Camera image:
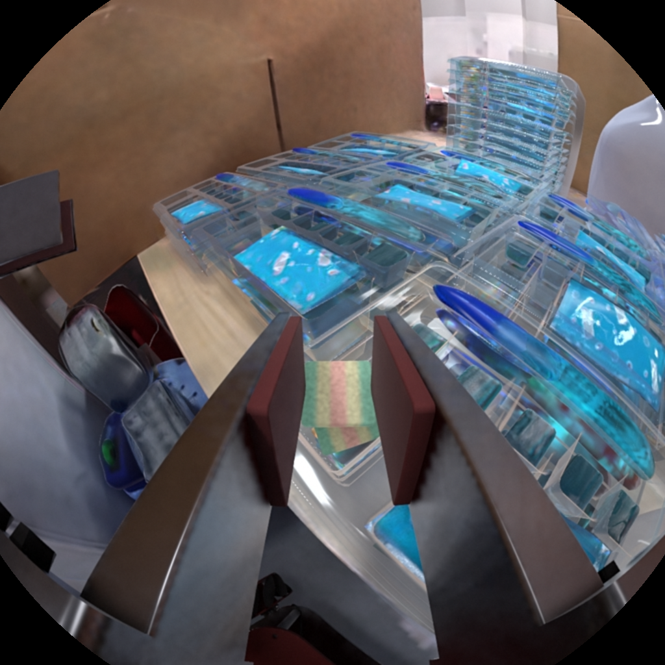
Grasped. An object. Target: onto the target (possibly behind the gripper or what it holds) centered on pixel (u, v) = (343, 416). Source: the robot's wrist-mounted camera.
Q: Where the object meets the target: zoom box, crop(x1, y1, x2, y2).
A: crop(260, 320, 430, 490)
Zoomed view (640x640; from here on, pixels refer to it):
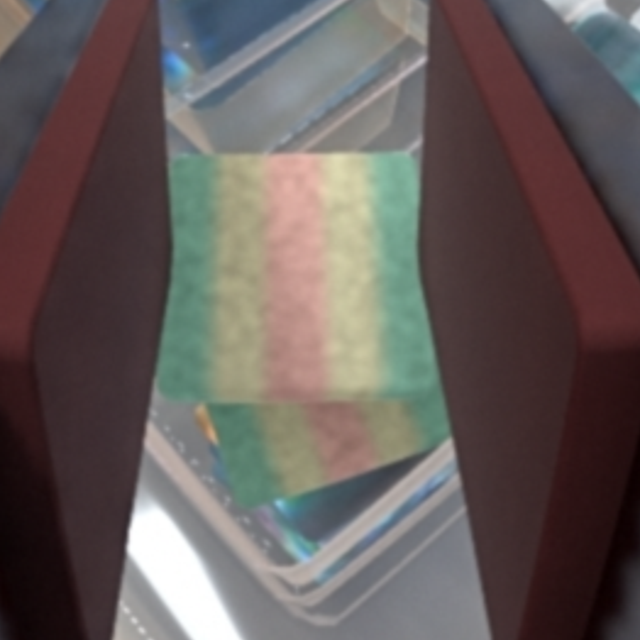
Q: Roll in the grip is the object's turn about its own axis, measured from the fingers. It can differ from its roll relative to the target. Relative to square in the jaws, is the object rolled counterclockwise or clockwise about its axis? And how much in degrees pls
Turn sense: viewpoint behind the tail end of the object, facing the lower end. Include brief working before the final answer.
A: Across its lower end, its midline runs from (165, 280) to (424, 277)
Square in the fingers, that would run from (165, 279) to (424, 278)
So it's rolled about 0°
=> 0 deg
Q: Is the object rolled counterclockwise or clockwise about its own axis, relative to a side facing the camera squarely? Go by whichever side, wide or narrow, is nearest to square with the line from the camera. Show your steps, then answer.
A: Across its lower end, its midline runs from (165, 280) to (424, 277)
Square to the camera, that would run from (165, 276) to (424, 281)
So it's rolled about 2° counterclockwise
=> counterclockwise
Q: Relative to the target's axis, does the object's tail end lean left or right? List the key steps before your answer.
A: Lower end at (295, 280)
10 mm back along its center line: (296, 213)
If it were straight, that would be at (283, 215)
The difference has a component of 13.1 px right
At about 13.97 px/mm, that's 13.1 / 13.97 = 0.9 mm
Its tail end leans asin(0.9 / 10) = 5° that way, so its lower end points left
=> right
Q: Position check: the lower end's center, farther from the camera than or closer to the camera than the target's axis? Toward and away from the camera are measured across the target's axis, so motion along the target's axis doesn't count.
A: farther
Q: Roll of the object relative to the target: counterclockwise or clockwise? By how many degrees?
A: clockwise, 17 deg
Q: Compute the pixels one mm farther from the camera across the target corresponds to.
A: 10.2
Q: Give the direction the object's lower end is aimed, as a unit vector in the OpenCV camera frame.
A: [0.01, 0.66, 0.75]
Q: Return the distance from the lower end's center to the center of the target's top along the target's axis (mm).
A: 12.5 mm
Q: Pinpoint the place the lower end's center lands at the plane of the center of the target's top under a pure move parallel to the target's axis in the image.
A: (306, 343)
